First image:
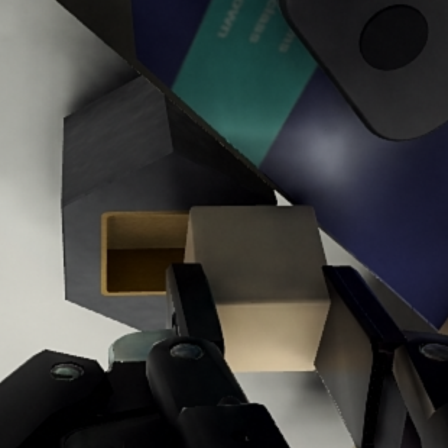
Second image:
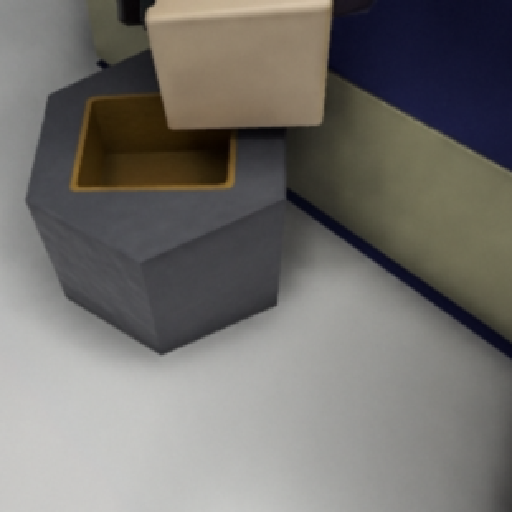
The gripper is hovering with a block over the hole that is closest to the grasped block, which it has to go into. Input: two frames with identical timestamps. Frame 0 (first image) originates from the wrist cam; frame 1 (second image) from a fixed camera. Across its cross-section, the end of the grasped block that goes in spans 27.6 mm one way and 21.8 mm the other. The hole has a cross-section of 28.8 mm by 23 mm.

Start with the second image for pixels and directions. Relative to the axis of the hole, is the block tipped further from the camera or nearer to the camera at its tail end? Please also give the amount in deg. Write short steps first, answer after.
If it were straight, the block would be seen about 45° from end-on
It's seen about 39° from end-on
Its tail end leans 45 - 39 = 6° nearer to the camera, so its leading end points further from the camera
Answer: 6 degrees nearer
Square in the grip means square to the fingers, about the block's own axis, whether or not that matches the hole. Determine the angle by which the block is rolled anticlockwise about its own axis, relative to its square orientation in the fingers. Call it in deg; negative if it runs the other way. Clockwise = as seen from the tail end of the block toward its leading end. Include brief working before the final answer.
Across its leading end, its midline runs from [172, 86] to [323, 78]
Square in the fingers, that would run from [172, 87] to [323, 77]
So it's rolled about 1° clockwise
Answer: -1
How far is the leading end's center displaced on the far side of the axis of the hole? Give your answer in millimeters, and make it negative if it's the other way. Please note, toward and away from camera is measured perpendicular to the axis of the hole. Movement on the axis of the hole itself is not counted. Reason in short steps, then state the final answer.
The second image: leading end at [245, 82], hole at [155, 139]
The first image: leading end at [244, 241], hole at [166, 254]
Let g be the gap along the axis, d the offset away from the second image's camera, and s the offset to the right in the second image
s ≈ 17.6 mm
In the second image it looks 7.2 mm out along the axis: 0.67 g + 0.74 d - 0.07 s = 7.2
In the first image it looks -0.7 mm out along the axis: 0.62 g - 0.79 d + 0.02 s = -0.7
Solving: g = 6.0 mm, d = 6.0 mm
Answer: 6.0
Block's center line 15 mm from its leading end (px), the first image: [255, 288]
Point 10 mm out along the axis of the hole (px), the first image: [170, 281]
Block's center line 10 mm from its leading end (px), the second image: [245, 44]
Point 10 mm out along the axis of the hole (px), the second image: [149, 103]
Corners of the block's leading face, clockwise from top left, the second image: [177, 42], [323, 32], [322, 127], [168, 132]
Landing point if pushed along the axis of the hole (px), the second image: [245, 104]
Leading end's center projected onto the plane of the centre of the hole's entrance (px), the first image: [241, 225]
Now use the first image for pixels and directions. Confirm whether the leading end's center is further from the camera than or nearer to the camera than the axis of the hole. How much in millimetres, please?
4.1 mm nearer
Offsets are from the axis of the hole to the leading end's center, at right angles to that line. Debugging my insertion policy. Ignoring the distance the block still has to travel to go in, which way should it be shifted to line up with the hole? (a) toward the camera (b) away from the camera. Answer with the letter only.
b
